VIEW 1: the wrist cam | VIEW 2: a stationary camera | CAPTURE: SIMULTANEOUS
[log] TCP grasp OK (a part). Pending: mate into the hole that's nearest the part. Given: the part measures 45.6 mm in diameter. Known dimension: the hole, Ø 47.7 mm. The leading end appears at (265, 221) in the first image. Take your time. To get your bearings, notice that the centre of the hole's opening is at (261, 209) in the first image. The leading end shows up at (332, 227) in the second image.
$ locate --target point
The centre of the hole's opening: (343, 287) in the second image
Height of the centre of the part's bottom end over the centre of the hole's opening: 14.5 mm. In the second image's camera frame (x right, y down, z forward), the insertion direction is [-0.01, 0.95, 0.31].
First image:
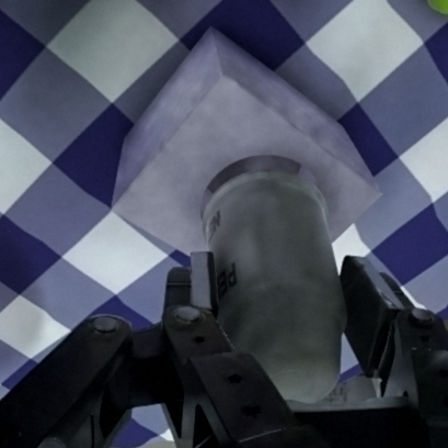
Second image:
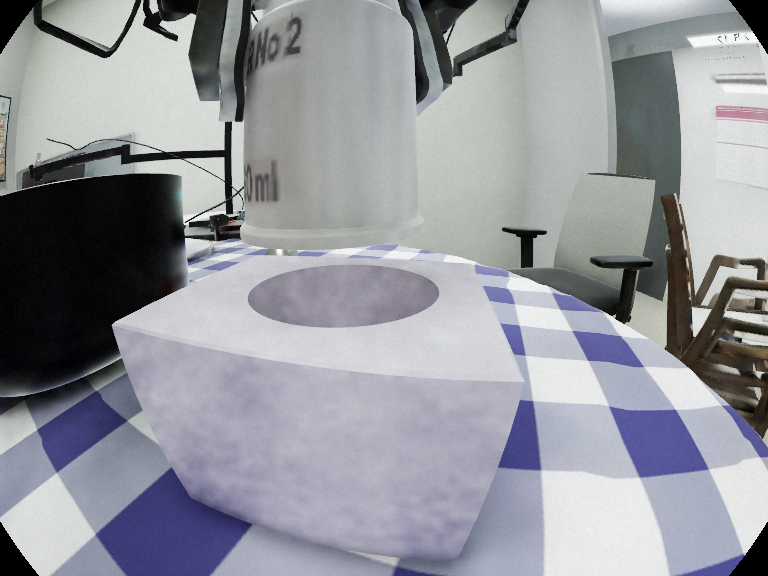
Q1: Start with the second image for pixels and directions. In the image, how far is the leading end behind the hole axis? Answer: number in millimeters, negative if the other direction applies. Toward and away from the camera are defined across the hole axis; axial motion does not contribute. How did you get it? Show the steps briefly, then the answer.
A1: The second image: leading end at (332, 227), hole at (343, 287)
The first image: leading end at (265, 221), hole at (261, 209)
Let g be the gap along the axis, d the offset away from the second image's camera, and s the offset to the right in the second image
s ≈ -2.3 mm
In the second image it looks 14.9 mm out along the axis: 0.95 g + 0.3 d = 14.9
In the first image it looks 4.7 mm out along the axis: 0.57 g - 0.68 d + 0.46 s = 4.7
Solving: g = 14.5 mm, d = 3.7 mm
Answer: 3.7

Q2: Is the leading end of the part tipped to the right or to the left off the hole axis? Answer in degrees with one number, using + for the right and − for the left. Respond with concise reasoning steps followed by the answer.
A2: Leading end at (332, 227)
50 mm back along its center line: (331, 36)
If it were straight, that would be at (334, 41)
The difference has a component of 2.8 px to the left
At about 3.99 px/mm, that's 2.8 / 3.99 = 0.7 mm
Its rear end leans asin(0.7 / 50) = 1° that way, so its leading end points to the right
Answer: 1

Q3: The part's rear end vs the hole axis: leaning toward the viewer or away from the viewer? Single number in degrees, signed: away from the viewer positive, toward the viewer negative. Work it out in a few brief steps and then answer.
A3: If it were straight, the part would be seen about 83° from end-on
It's seen about 80° from end-on
Its rear end leans 83 - 80 = 3° toward the viewer, so its leading end points away from the viewer
Answer: -3
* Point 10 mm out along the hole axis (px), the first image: (265, 224)
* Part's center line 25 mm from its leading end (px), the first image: (272, 269)
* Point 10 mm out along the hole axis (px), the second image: (342, 247)
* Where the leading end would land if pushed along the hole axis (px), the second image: (334, 283)
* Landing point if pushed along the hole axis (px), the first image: (260, 200)
